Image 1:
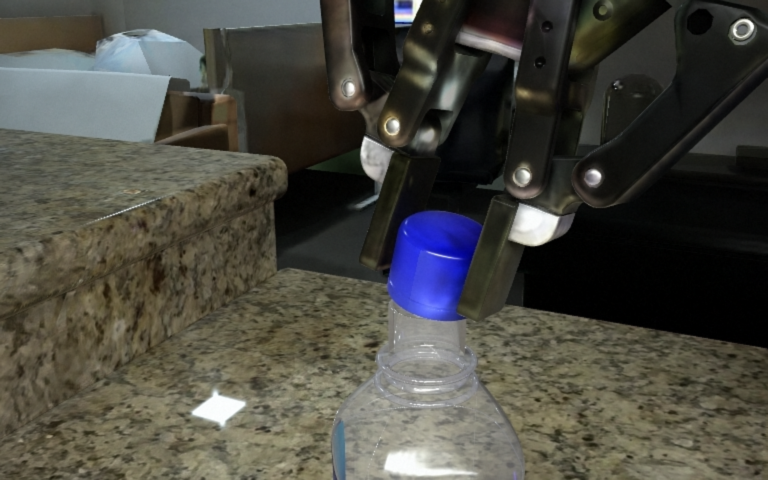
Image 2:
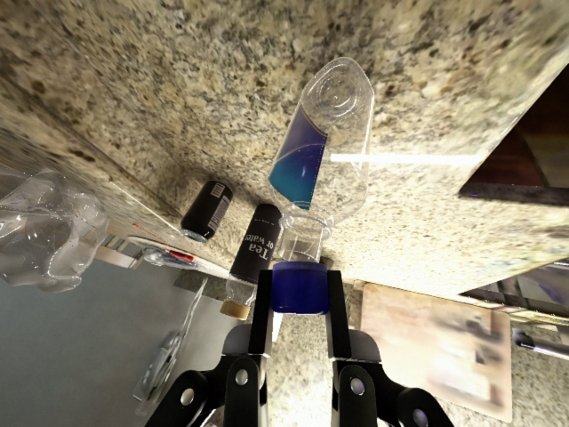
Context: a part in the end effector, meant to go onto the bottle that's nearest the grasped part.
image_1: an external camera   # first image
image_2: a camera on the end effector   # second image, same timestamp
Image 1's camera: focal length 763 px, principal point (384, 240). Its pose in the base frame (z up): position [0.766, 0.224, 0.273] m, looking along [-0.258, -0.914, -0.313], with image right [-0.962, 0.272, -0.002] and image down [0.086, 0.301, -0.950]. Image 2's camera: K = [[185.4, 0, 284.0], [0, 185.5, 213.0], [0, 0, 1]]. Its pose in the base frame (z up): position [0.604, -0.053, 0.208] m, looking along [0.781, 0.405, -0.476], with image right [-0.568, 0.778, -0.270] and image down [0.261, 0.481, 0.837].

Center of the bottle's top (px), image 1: (427, 304)
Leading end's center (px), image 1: (434, 293)
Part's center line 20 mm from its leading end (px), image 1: (446, 239)
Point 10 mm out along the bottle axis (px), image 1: (427, 275)
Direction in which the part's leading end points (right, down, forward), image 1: [-0.15, 0.87, 0.48]
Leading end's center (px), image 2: (299, 267)
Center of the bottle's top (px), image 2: (297, 258)
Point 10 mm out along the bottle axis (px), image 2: (292, 275)
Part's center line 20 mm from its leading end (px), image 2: (299, 306)
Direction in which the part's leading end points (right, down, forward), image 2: [0.04, -0.89, 0.45]
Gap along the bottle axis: 5 mm
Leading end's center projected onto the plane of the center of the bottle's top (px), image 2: (301, 259)
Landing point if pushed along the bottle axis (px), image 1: (434, 306)

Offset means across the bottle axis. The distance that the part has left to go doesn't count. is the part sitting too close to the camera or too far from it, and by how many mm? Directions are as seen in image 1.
too close to the camera, 1 mm

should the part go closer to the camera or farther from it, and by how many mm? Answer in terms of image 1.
farther from the camera, 1 mm

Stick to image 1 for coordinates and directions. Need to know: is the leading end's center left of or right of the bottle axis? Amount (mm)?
Right, 2 mm

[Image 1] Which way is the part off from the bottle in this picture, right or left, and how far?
Right, 2 mm

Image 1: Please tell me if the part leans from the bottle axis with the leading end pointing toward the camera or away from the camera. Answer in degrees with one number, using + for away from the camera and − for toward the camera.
10

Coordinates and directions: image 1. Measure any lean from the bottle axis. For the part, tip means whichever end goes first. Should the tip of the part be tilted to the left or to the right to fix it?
The tip should be tilted to the right.

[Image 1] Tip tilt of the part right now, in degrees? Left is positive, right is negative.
+9°

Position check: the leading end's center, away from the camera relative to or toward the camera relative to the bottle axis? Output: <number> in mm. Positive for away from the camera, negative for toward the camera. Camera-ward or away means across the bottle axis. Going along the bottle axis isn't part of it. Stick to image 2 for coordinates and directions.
0
